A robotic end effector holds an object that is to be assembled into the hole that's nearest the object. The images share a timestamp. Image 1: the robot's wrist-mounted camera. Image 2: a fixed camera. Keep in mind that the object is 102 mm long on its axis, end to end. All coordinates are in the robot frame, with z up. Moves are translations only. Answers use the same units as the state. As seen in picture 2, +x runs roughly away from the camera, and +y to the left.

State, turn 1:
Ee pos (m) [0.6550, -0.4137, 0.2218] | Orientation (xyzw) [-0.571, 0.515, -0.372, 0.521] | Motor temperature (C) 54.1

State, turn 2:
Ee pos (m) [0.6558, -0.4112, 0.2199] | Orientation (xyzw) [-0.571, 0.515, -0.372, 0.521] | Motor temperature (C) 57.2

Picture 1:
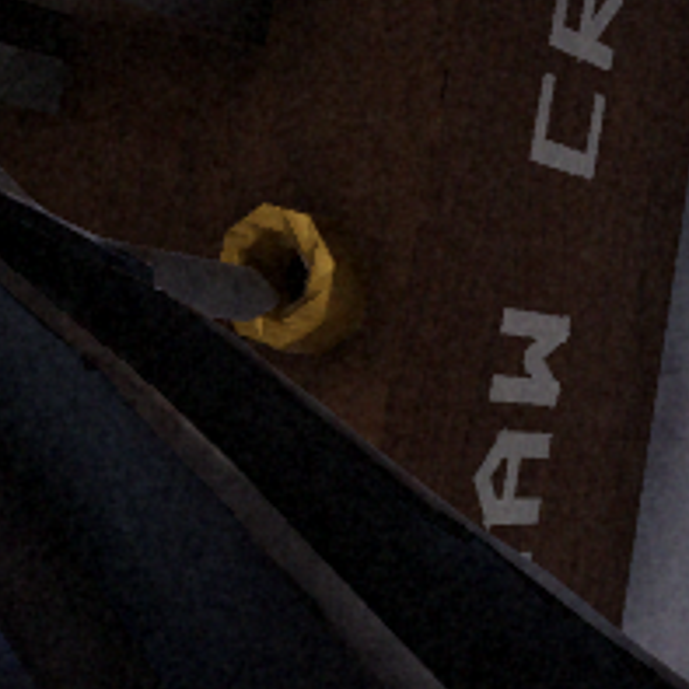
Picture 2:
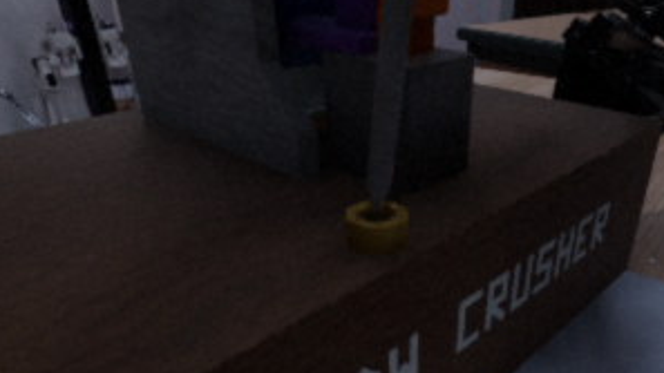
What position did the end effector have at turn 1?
[0.6550, -0.4137, 0.2218]
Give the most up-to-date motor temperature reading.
57.2 C
